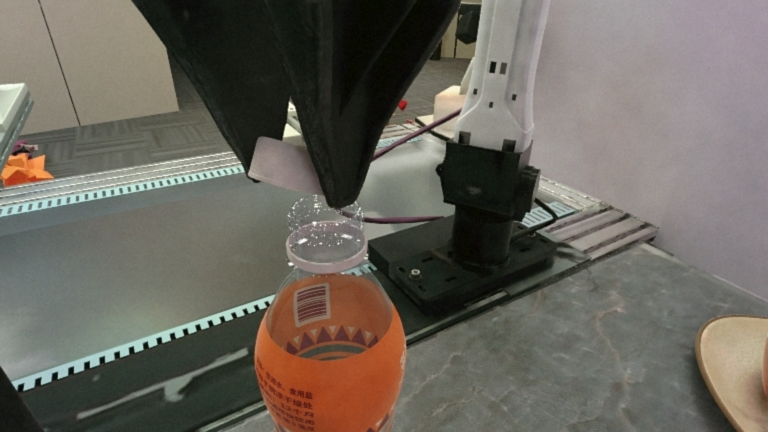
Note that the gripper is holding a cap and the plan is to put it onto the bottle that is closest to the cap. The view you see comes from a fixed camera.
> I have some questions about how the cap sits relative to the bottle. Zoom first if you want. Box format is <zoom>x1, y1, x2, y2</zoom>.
<zoom>160, 80, 410, 330</zoom>
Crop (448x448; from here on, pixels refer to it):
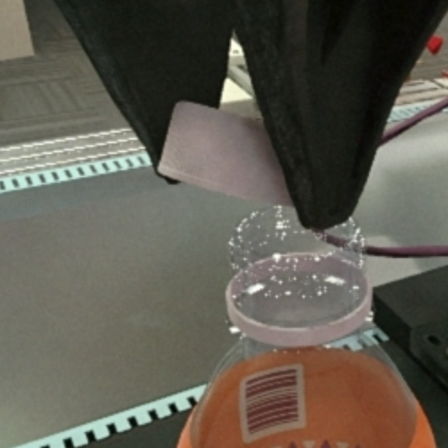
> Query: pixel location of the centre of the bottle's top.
(296, 230)
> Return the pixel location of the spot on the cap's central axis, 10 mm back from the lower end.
(248, 139)
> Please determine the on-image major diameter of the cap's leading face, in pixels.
158 px
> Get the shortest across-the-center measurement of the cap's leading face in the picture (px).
13 px
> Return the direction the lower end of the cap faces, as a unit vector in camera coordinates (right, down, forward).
[-0.25, 0.96, 0.10]
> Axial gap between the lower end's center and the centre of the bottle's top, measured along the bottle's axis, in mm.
7.0 mm
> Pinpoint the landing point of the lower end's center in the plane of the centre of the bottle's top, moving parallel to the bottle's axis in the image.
(239, 221)
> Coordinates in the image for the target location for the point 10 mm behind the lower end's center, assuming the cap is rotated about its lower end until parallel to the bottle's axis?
(232, 141)
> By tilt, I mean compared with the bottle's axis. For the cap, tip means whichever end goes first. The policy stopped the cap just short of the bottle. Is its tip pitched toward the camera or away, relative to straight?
Its tip is pitched toward the camera.
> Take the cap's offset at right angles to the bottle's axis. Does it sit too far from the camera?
Yes.
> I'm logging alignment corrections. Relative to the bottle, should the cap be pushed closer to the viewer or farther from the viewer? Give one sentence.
It should be pushed closer to the viewer.
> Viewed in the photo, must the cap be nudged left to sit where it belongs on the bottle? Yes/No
No
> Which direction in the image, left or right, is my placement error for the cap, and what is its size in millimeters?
Left, 11.0 mm
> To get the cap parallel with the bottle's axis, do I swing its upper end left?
yes
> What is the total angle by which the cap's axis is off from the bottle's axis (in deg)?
26°
